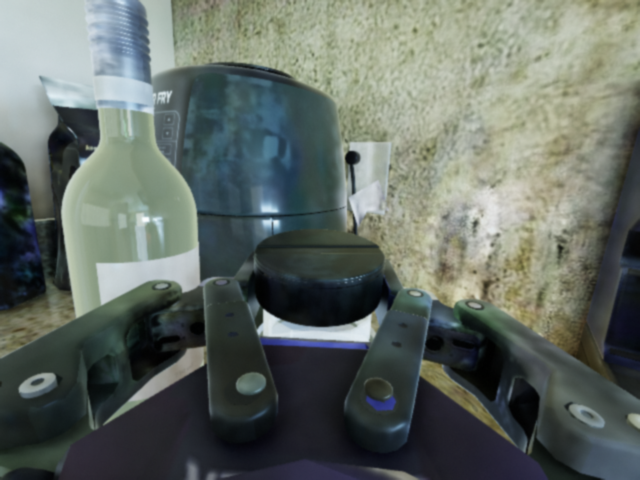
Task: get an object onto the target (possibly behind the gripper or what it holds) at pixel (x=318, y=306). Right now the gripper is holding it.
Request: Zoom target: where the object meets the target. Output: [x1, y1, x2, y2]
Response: [230, 190, 450, 410]
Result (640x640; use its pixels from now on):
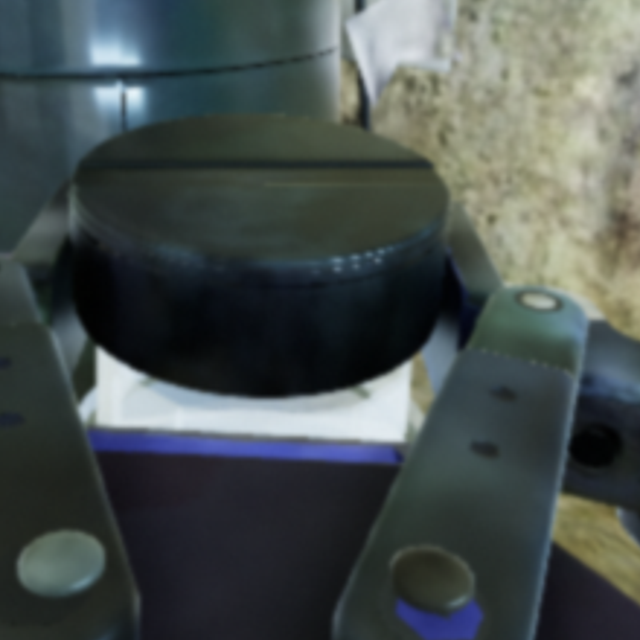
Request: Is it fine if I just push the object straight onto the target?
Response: Not yet. Tilt the object's tail end 7 deg away from the camera, pivoting on its leading end. Then slide it straight on.
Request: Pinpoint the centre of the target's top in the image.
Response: (257, 339)
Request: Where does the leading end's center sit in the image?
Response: (256, 289)
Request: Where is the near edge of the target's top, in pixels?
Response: (253, 424)
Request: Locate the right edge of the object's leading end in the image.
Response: (436, 297)
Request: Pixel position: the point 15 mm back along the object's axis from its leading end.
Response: (260, 200)
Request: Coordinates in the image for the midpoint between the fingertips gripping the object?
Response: (259, 238)
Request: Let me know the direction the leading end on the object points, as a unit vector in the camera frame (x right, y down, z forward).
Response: [-0.04, 0.93, 0.35]
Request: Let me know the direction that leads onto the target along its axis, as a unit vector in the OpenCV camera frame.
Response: [-0.05, 0.97, 0.23]
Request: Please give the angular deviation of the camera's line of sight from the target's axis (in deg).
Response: 64 deg
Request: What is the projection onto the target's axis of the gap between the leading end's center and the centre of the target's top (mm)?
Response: 8.2 mm
